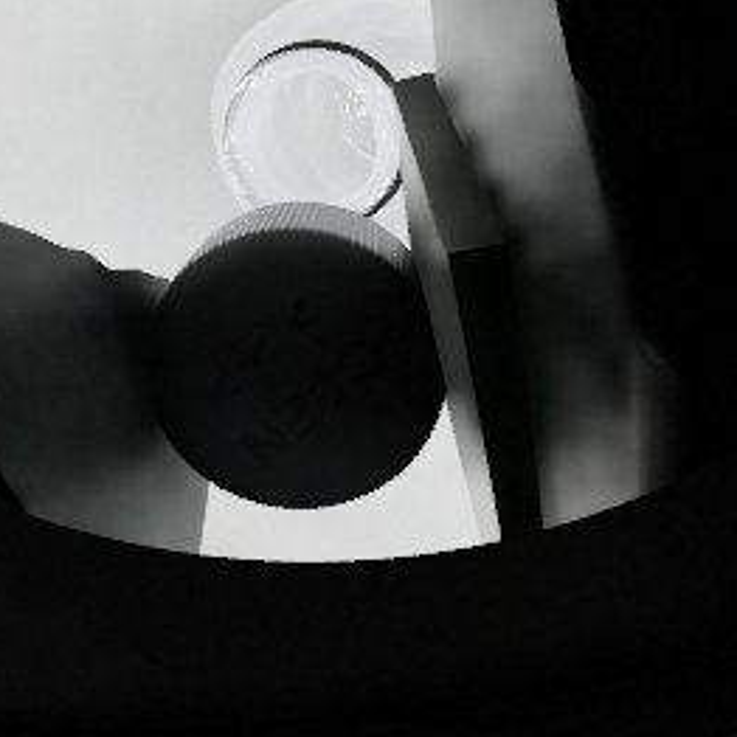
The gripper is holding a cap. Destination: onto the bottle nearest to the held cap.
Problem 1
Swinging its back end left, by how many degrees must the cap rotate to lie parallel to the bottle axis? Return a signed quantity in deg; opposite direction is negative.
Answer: 6
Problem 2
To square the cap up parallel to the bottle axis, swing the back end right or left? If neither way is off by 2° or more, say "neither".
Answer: left
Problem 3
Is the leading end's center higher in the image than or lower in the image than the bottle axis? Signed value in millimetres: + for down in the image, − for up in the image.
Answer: 18
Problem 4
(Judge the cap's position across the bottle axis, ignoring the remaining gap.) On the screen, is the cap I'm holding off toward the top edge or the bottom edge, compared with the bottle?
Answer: bottom
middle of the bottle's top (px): (300, 144)
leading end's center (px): (303, 334)
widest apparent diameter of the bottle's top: 174 px
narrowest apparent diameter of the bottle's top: 168 px
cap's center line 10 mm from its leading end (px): (295, 366)
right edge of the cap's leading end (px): (440, 334)
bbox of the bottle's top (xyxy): [217, 58, 386, 229]
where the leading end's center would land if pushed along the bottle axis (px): (343, 272)
